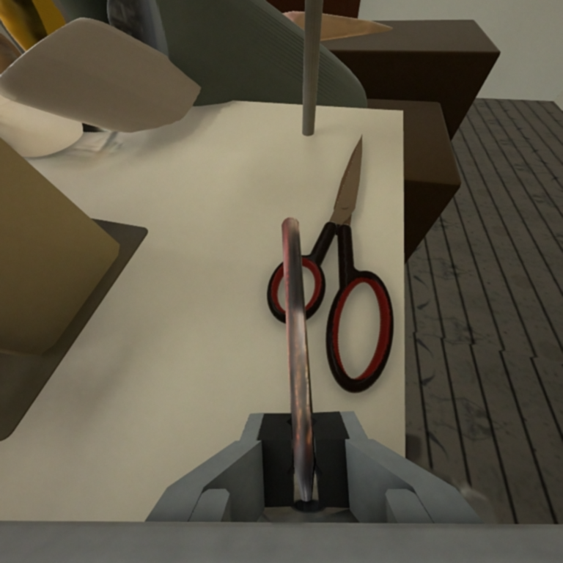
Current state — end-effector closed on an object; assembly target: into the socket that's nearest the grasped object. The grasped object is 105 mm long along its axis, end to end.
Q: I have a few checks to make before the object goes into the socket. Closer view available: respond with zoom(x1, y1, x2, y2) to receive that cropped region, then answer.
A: zoom(240, 390, 380, 530)
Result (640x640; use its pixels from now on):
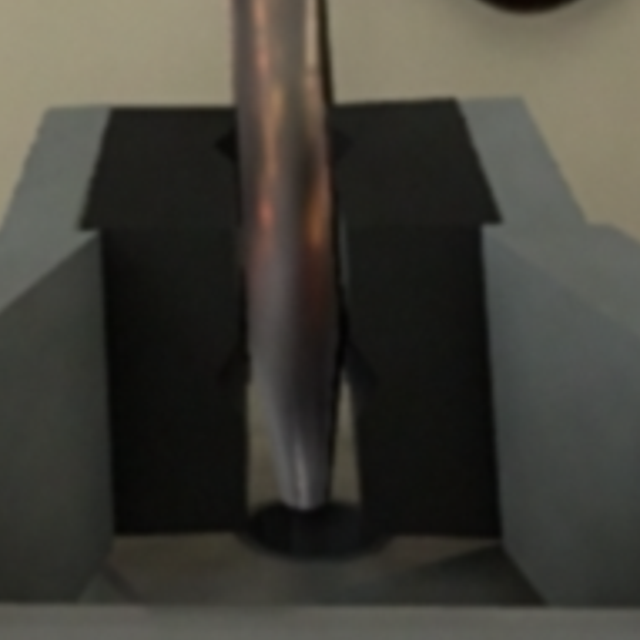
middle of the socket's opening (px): (312, 527)
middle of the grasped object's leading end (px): (305, 494)
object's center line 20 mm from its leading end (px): (284, 157)
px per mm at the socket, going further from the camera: 6.1
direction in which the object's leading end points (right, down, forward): [0.04, 0.93, -0.36]
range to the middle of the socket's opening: 9.8 cm
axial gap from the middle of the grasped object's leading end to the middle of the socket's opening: 0.2 cm
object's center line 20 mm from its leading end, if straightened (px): (284, 151)
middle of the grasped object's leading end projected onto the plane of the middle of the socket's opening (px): (307, 525)
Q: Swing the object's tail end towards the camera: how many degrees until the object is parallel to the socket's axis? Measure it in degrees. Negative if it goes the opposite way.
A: -8
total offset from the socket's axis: 0.0 cm
